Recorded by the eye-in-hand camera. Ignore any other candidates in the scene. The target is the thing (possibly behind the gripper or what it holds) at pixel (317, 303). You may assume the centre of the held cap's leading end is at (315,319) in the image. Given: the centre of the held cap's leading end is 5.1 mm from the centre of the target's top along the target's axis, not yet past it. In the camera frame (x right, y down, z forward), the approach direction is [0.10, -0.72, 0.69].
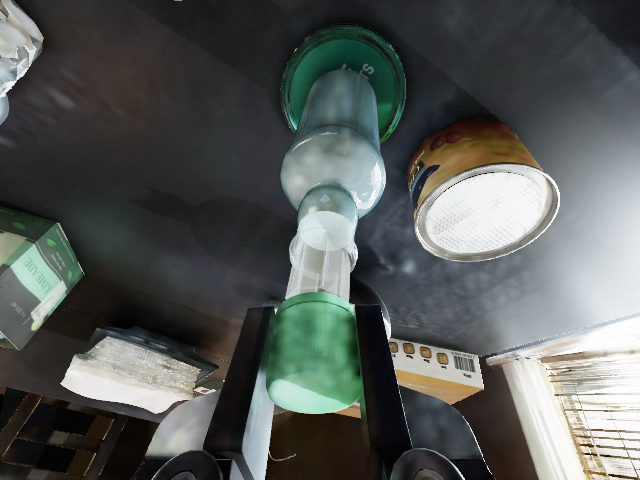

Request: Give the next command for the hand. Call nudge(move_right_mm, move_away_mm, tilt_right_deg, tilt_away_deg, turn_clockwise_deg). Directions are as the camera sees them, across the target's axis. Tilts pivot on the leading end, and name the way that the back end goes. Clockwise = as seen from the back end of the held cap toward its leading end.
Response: nudge(-0.1, -0.5, -5, 10, 0)
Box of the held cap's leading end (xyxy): [275, 291, 355, 342]
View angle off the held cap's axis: 52.4 degrees
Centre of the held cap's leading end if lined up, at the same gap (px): (315,318)
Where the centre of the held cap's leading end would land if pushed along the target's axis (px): (317,304)
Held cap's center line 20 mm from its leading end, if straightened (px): (306,388)
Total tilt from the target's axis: 10.8 degrees
